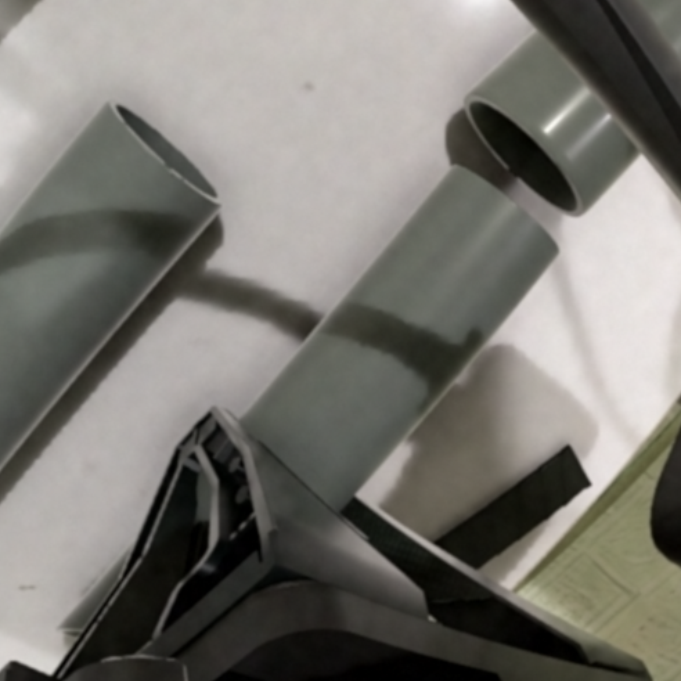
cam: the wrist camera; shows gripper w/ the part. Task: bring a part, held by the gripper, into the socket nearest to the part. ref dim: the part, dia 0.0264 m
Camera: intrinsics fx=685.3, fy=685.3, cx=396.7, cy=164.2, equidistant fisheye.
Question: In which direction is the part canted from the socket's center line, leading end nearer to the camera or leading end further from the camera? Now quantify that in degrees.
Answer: 2° nearer

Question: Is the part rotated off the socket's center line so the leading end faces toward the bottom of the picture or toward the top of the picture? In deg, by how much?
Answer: 7° up

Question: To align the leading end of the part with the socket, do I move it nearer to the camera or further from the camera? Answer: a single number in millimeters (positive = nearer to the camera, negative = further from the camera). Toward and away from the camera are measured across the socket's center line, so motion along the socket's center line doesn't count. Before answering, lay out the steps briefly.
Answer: Leading end at (505, 209), socket at (522, 156)
Gap along the axis ≈ 9.1 mm
Pushed straight in, it lands at (539, 176)
Its miss has a component of 2.2 px further from the camera
Scale that way ≈ 1.3 px/mm
Offset = 2.2 / 1.3 = 1.7 mm
Answer: 1.7
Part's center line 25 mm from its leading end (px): (421, 312)
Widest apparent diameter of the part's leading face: 139 px
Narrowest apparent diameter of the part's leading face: 21 px
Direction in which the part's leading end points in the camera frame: [0.64, -0.76, 0.10]
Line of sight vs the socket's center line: 76°
